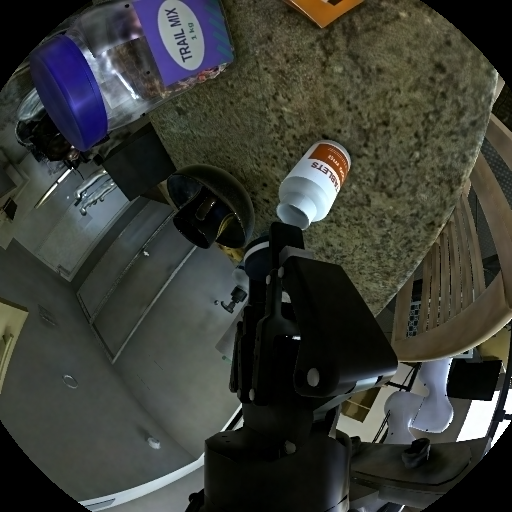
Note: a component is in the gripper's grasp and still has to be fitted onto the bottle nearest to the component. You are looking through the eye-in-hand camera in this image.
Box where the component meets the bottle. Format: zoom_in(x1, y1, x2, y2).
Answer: zoom_in(220, 180, 340, 300)
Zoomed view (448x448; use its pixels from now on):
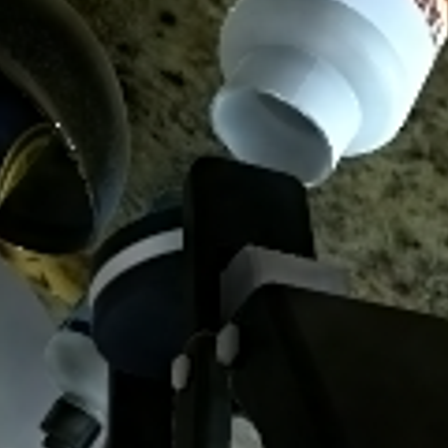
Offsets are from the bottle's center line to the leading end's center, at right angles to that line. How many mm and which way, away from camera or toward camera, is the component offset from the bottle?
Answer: 7.1 mm toward the camera.
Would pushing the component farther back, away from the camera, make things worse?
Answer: No
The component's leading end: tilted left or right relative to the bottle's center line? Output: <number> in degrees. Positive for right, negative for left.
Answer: -34
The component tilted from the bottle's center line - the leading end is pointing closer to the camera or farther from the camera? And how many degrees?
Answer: Farther, 19°
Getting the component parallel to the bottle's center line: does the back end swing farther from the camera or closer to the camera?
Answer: Farther
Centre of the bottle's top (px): (270, 139)
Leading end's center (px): (188, 269)
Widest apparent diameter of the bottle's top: 138 px
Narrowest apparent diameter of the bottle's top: 80 px
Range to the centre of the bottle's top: 18.0 cm
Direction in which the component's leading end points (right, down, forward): [-0.10, -0.82, 0.57]
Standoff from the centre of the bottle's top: 41.9 mm
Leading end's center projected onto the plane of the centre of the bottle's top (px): (282, 124)
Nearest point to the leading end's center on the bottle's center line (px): (178, 279)
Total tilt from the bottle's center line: 39°
